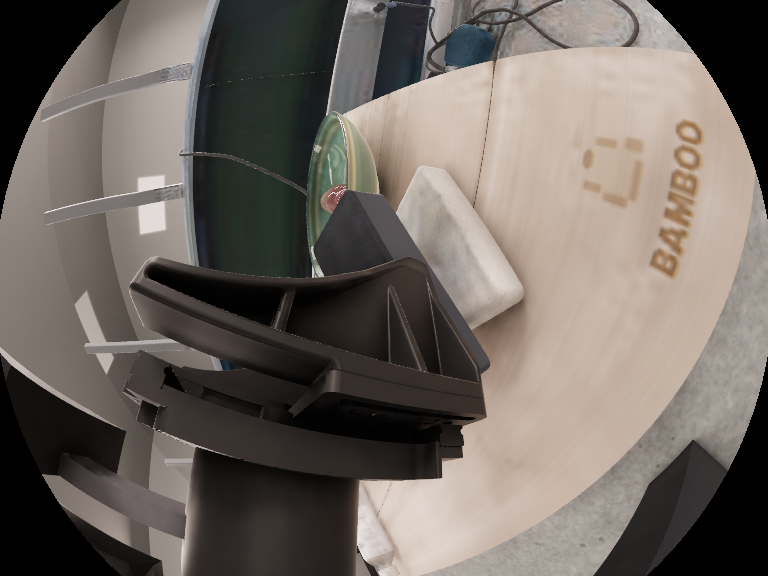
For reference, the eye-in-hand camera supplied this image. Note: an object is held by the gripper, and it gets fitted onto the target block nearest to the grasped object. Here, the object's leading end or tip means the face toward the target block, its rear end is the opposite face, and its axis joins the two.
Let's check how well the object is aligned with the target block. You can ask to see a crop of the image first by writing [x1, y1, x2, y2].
[250, 60, 640, 450]
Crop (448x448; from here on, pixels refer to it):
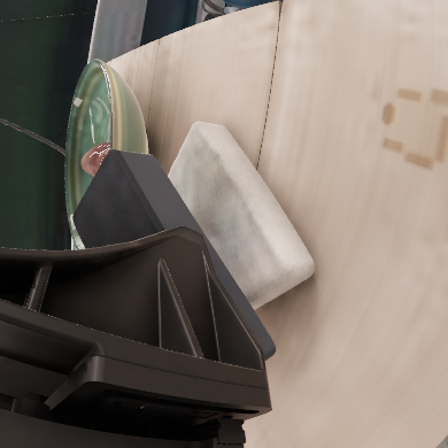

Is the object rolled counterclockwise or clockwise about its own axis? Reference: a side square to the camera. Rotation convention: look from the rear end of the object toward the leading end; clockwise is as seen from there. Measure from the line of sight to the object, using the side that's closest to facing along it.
counterclockwise

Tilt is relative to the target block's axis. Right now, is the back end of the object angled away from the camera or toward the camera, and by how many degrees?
Toward the camera, 15.9 degrees

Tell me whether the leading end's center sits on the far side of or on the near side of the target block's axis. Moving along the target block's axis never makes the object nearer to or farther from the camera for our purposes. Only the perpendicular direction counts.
far side

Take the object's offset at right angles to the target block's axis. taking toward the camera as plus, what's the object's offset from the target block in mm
-1.9 mm

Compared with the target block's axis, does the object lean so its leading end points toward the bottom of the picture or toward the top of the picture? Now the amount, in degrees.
2.3° up

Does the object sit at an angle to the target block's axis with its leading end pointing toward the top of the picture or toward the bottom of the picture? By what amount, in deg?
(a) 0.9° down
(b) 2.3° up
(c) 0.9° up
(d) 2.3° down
b

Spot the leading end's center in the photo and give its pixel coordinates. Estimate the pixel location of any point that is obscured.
[175, 268]

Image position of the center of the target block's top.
[205, 222]

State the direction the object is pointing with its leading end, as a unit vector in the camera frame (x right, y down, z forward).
[0.75, -0.11, 0.65]

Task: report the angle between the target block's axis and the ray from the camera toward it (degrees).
55.1

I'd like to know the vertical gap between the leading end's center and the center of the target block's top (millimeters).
18.8

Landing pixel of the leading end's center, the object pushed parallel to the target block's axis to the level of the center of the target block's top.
[205, 265]

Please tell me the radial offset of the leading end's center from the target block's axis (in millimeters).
23.6

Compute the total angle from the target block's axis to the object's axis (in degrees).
16.1
